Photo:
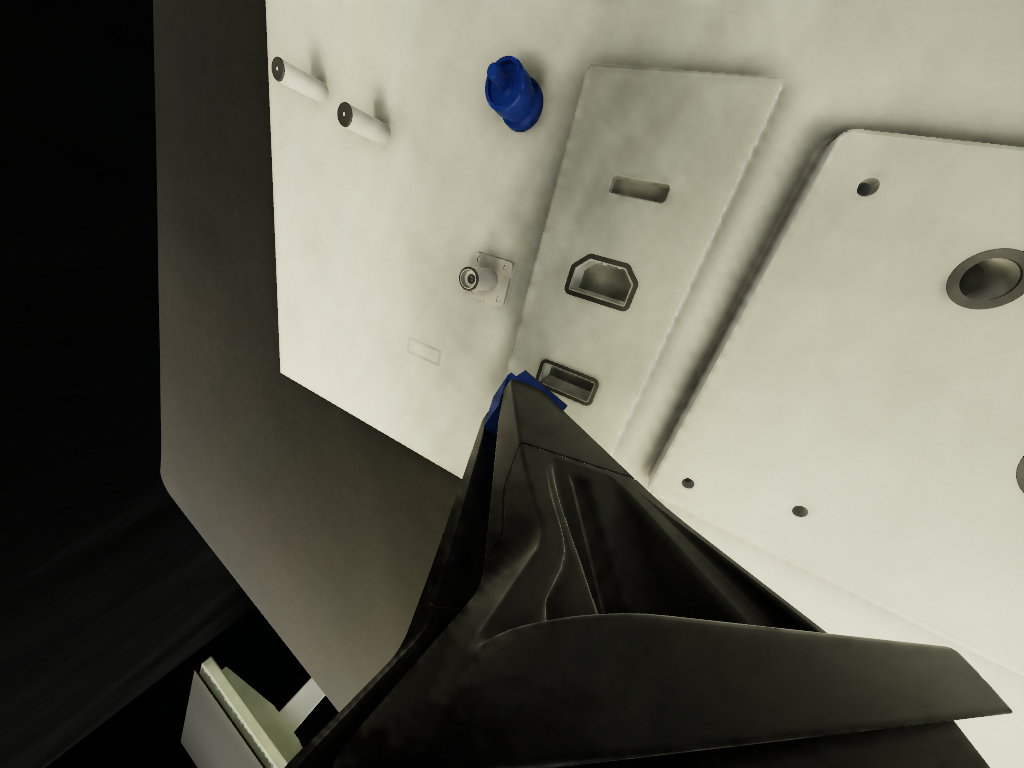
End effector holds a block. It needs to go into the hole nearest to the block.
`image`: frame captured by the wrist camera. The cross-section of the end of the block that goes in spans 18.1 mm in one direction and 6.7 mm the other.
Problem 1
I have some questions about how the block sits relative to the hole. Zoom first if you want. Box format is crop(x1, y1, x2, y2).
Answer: crop(500, 330, 610, 440)
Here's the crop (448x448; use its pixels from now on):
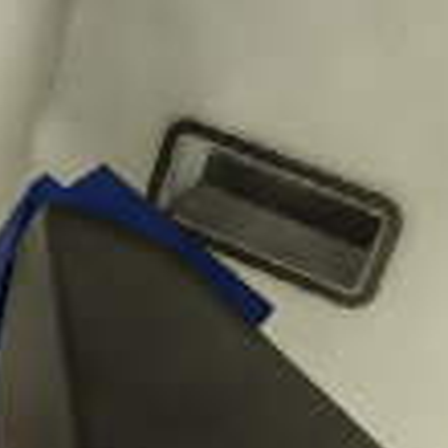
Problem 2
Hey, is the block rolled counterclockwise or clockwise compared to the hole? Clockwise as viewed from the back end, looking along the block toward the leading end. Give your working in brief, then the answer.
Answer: Across its leading end, its midline runs from (82, 191) to (252, 335)
Matched to the hole, that would run from (70, 219) to (268, 308)
So it's rolled about 18° clockwise
Answer: clockwise
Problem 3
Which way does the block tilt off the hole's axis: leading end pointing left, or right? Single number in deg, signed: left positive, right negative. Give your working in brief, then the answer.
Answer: Leading end at (166, 262)
10 mm back along its center line: (115, 308)
If it were straight, that would be at (118, 301)
The difference has a component of 3.0 px left
At about 12.51 px/mm, that's 3.0 / 12.51 = 0.2 mm
Its back end leans asin(0.2 / 10) = 1° that way, so its leading end points right
Answer: -1
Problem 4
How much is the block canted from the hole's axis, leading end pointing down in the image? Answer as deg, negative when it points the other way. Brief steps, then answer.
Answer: Leading end at (166, 262)
10 mm back along its center line: (115, 308)
If it were straight, that would be at (118, 301)
The difference has a component of 7.5 px down in the image
At about 12.54 px/mm, that's 7.5 / 12.54 = 0.6 mm
Its back end leans asin(0.6 / 10) = 3° that way, so its leading end points up in the image
Answer: -3
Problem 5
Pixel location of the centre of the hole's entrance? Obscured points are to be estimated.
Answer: (267, 213)
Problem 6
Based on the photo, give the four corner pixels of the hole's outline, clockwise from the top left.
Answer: (183, 136), (383, 217), (354, 291), (160, 208)
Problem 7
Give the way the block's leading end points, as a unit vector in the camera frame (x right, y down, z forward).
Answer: [0.46, -0.32, 0.83]
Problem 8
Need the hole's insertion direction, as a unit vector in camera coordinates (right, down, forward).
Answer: [0.43, -0.26, 0.86]
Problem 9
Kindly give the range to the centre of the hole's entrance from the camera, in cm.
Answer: 12.2 cm
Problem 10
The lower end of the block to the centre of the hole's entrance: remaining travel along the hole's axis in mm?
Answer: 16.8 mm
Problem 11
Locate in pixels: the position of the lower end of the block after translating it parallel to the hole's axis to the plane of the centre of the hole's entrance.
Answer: (232, 209)
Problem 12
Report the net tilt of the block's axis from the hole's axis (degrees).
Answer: 4°
